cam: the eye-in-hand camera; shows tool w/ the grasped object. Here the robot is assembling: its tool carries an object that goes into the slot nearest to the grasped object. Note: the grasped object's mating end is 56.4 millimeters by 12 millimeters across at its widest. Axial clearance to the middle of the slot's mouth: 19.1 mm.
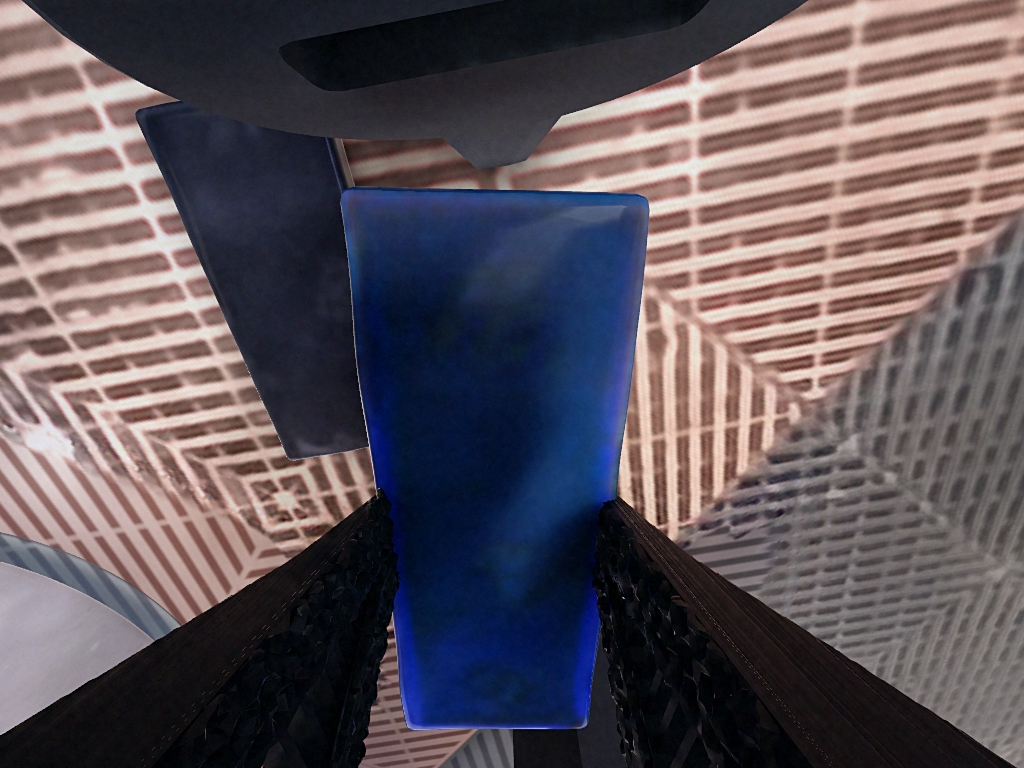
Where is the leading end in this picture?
[496, 191]
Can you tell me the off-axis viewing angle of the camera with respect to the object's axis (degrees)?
82
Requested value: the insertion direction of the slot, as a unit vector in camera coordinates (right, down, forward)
[-0.16, -0.92, -0.36]
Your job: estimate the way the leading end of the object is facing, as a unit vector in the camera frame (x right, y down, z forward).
[0.02, -0.94, -0.33]
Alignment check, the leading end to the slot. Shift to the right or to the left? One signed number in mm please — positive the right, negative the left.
+4.8
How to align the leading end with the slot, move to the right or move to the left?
right
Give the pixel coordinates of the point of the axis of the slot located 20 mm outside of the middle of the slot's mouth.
[524, 186]
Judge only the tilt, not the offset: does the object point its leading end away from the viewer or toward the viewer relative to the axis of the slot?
away
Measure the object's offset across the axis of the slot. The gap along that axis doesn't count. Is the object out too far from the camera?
Yes
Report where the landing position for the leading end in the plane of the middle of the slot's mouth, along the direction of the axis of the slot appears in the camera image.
[476, 64]
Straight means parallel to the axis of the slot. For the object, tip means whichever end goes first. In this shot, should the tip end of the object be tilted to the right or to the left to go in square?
It should be tilted to the left.
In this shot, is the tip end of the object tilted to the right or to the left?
It's tilted to the right.
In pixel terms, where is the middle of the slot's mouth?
[503, 34]
